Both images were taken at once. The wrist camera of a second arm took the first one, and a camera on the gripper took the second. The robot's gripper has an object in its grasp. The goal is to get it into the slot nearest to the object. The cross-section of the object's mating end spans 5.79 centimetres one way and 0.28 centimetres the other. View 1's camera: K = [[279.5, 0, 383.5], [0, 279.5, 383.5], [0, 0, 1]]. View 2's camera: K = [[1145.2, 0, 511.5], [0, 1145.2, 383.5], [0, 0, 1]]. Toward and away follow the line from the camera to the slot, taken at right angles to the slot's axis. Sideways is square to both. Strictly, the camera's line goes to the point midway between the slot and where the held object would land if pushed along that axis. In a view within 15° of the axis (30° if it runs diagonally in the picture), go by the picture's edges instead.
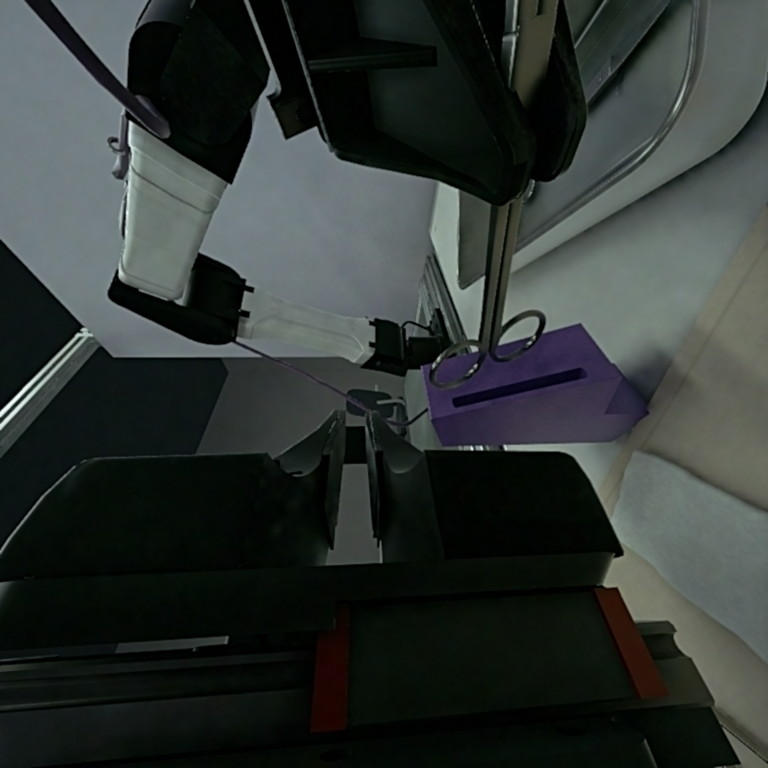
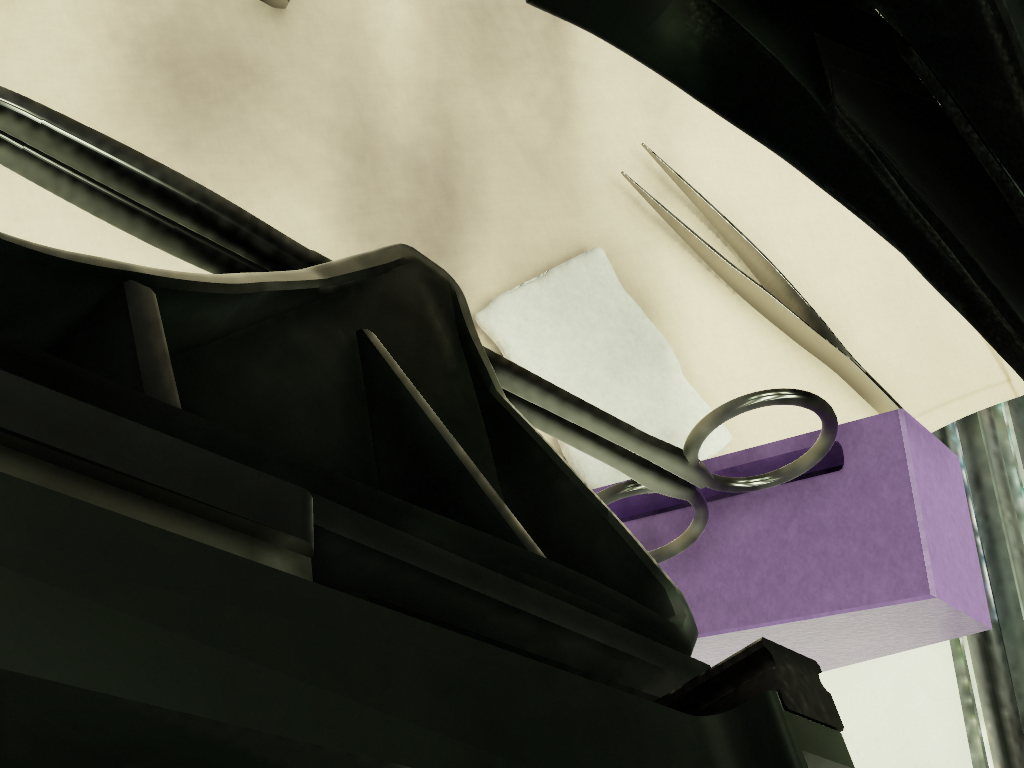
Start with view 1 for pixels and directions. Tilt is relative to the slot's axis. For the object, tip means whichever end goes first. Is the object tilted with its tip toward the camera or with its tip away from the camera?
It's tilted 3° with its tip away from the camera.
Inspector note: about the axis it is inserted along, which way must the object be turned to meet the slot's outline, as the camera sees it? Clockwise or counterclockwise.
clockwise
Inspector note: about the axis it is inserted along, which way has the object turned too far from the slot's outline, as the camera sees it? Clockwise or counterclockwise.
counterclockwise
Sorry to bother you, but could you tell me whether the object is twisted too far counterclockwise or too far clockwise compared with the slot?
Counterclockwise
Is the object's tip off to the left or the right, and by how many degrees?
The left, 7°
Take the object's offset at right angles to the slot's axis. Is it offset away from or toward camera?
Away
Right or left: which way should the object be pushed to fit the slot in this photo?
It should be pushed to the right.
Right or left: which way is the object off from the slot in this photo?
It's off to the left.
